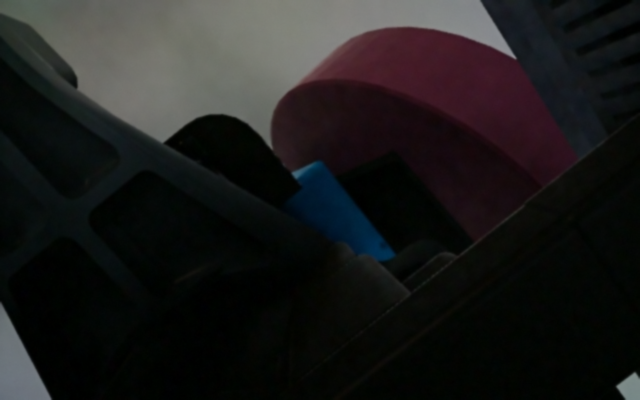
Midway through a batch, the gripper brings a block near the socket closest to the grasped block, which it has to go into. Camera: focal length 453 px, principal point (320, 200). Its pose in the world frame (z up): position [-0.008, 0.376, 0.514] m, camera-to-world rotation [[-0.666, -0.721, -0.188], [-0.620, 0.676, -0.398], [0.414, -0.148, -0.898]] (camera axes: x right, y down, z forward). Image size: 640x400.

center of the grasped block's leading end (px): (343, 222)
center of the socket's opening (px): (402, 232)
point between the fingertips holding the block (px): (284, 266)
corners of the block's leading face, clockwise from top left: (284, 175), (321, 158), (419, 281), (359, 268)
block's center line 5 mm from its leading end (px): (333, 231)
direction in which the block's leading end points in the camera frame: [0.72, -0.64, 0.27]
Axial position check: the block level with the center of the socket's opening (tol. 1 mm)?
no
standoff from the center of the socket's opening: 10.2 mm
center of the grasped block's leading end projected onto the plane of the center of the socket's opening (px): (359, 203)
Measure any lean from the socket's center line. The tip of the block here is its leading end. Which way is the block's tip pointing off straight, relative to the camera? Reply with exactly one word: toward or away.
toward
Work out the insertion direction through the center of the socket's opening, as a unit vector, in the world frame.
[0.00, -1.00, 0.00]
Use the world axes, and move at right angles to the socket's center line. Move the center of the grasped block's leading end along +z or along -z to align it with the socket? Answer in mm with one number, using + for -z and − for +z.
-9.4
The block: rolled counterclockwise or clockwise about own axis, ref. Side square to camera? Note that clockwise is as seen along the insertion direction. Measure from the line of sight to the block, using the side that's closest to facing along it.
clockwise
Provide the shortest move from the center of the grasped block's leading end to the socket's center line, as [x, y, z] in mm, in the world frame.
[-16.2, 0.0, 9.4]
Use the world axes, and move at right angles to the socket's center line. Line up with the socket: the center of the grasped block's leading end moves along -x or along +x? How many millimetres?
16.2 mm -x
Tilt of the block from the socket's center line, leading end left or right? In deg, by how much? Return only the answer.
7 degrees right
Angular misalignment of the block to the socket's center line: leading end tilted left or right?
right
